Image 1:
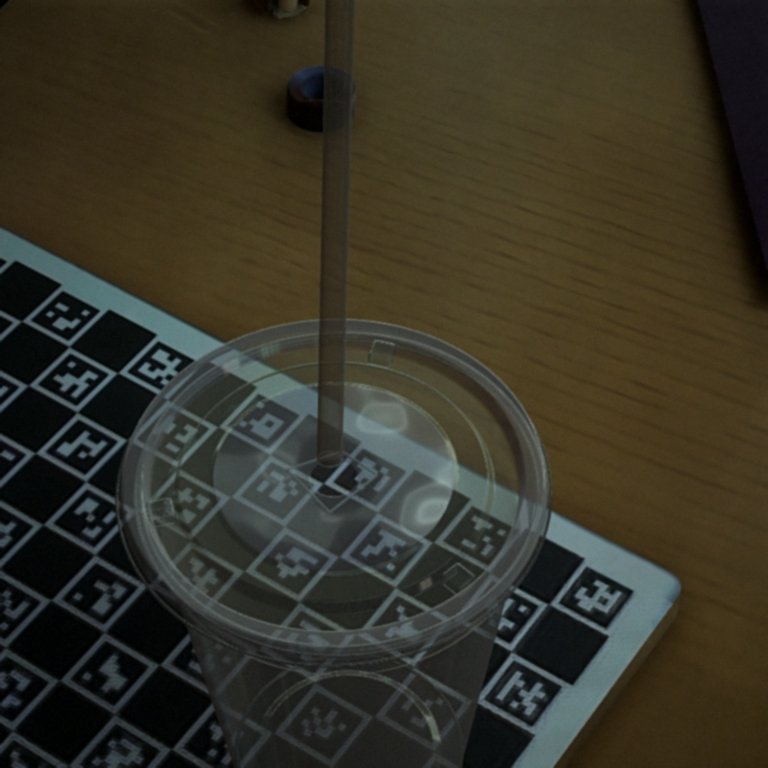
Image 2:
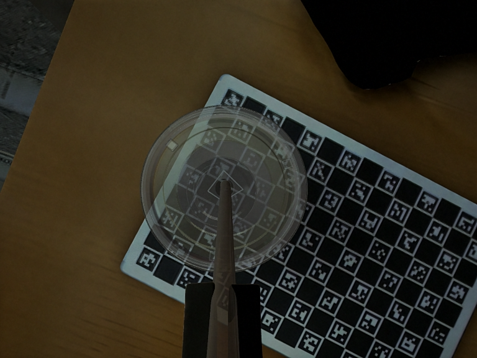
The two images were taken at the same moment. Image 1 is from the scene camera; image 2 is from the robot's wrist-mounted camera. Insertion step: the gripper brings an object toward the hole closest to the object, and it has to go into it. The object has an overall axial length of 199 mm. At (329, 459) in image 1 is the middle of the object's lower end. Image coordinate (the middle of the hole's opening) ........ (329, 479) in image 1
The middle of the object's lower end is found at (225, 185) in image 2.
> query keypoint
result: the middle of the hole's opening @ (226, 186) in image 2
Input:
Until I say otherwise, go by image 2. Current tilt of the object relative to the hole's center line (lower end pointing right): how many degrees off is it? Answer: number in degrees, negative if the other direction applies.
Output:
0
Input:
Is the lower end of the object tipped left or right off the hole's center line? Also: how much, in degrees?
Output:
0 degrees
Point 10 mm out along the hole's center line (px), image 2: (226, 185)
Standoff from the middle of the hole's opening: 7.5 mm
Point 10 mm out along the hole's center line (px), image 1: (328, 451)
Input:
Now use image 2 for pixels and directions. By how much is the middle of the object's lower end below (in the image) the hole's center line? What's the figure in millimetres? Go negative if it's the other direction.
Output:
-0.4
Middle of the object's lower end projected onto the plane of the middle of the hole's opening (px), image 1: (329, 480)
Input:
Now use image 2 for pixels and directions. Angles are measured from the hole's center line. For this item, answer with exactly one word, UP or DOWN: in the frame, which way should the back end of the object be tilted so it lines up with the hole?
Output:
UP
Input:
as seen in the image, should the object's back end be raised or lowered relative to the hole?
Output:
it should be raised.
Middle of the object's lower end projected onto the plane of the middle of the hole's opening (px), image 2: (225, 185)
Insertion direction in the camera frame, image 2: [-0.03, 0.04, 1.00]
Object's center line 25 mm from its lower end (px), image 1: (331, 371)
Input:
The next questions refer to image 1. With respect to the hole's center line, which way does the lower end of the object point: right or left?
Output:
Left
